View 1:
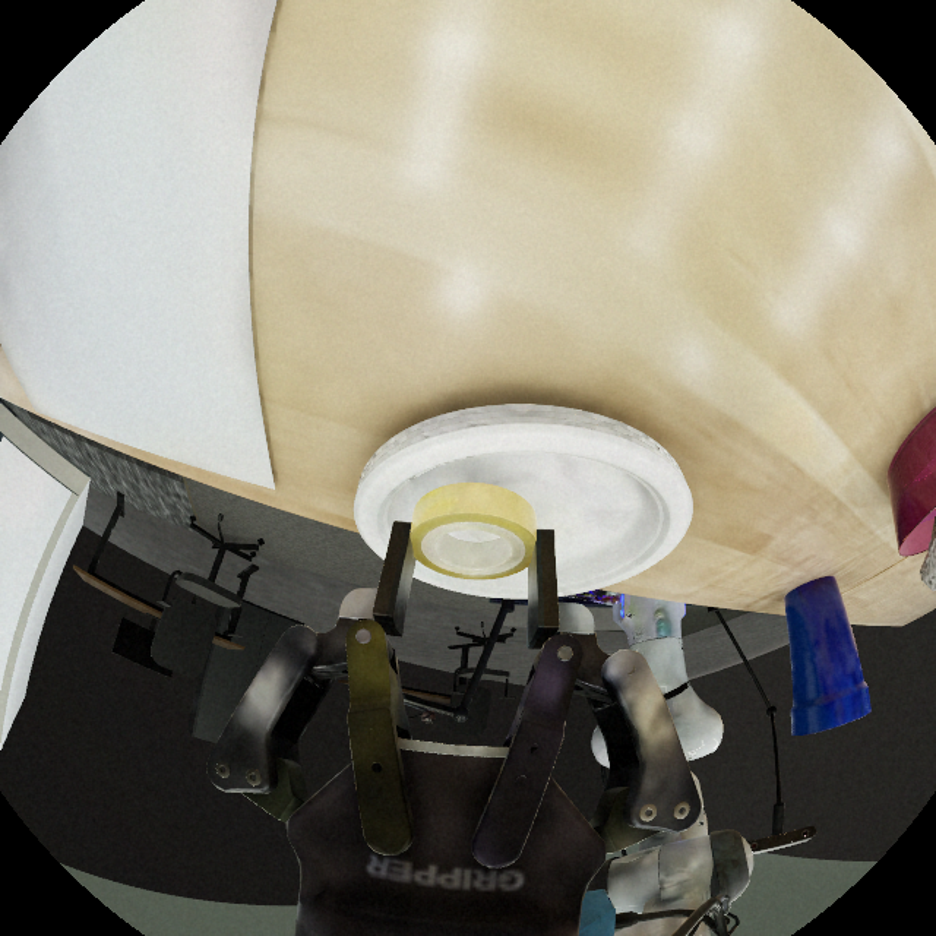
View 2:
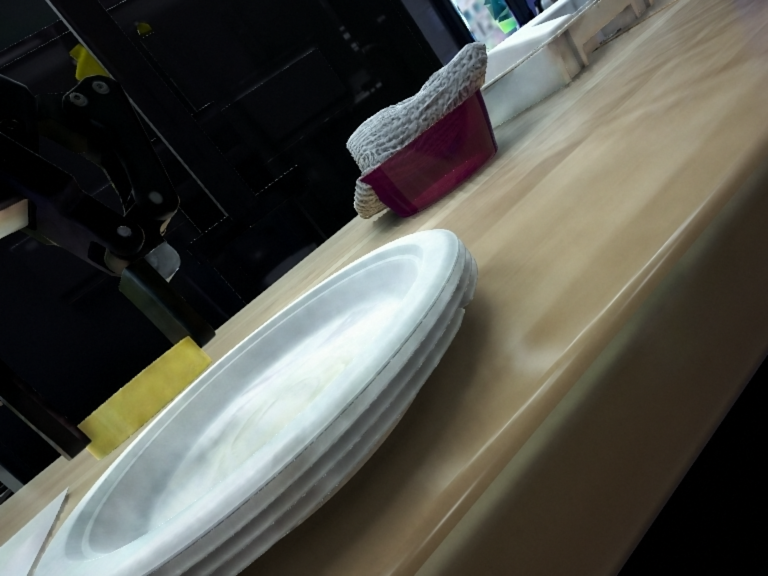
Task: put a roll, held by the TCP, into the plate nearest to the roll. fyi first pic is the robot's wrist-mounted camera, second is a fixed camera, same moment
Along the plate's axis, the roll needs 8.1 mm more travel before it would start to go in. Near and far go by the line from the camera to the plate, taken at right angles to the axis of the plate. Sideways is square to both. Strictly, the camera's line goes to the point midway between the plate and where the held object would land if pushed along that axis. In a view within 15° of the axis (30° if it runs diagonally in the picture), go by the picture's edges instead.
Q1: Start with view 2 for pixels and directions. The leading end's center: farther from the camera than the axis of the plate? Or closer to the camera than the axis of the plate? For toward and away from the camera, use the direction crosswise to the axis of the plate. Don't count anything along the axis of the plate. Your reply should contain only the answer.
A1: farther
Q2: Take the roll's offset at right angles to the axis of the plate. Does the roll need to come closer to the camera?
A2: Yes.
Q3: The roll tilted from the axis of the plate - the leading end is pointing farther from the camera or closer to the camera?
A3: closer
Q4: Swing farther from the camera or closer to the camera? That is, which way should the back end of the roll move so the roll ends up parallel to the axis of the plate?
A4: closer
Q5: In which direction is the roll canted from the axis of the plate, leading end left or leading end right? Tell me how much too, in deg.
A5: 1° right
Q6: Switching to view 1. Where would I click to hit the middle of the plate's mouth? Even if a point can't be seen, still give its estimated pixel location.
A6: [525, 545]
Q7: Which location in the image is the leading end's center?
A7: [474, 522]
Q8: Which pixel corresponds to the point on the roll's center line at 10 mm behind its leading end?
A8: [473, 545]
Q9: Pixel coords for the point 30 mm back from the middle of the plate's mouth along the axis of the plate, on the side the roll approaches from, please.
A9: [524, 608]
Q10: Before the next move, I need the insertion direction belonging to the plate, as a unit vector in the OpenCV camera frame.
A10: [0.08, -0.79, 0.61]
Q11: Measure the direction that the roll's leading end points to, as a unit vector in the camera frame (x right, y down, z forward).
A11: [0.07, -0.73, 0.68]
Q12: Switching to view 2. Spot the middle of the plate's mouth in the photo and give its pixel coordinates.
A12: [259, 367]
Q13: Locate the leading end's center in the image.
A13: [159, 407]
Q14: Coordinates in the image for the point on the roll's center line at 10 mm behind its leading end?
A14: [139, 386]
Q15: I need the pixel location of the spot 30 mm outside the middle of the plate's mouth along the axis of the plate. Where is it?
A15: [196, 297]
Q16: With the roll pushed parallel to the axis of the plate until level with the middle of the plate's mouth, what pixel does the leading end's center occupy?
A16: [176, 423]
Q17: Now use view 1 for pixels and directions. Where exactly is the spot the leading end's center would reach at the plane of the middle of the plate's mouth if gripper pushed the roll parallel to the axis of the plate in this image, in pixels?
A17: [476, 503]
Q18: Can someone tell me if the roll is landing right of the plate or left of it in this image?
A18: It's landing left of it.
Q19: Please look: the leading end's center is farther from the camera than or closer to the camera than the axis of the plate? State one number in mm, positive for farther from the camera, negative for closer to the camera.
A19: -34.0
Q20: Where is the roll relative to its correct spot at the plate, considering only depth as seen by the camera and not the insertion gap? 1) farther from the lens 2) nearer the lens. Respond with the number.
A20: 2
